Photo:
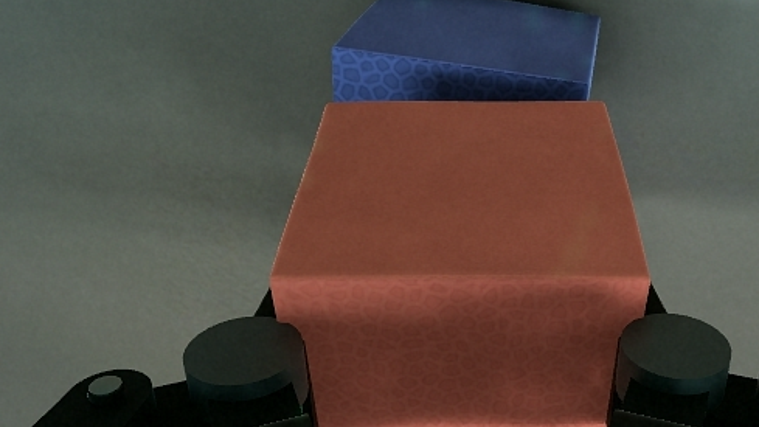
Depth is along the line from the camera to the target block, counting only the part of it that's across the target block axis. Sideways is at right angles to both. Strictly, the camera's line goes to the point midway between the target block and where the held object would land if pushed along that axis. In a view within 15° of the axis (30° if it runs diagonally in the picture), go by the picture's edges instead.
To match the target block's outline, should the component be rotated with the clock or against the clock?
with

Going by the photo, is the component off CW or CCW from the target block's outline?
It's off 3° CCW.

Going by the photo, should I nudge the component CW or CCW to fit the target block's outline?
Nudge it 3° CW.

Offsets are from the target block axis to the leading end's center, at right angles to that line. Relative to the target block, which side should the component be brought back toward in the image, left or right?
Left

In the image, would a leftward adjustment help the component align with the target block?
Yes

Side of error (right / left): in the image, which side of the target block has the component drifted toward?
Right

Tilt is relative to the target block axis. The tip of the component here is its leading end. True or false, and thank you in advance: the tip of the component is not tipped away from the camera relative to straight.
True

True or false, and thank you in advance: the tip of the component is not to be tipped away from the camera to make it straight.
False

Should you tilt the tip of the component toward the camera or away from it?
away

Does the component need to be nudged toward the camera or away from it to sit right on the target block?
Toward it

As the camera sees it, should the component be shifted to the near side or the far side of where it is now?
the near side

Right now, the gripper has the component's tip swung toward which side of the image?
Left

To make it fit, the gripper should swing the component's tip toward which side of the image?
Right

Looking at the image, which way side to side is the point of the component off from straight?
Left
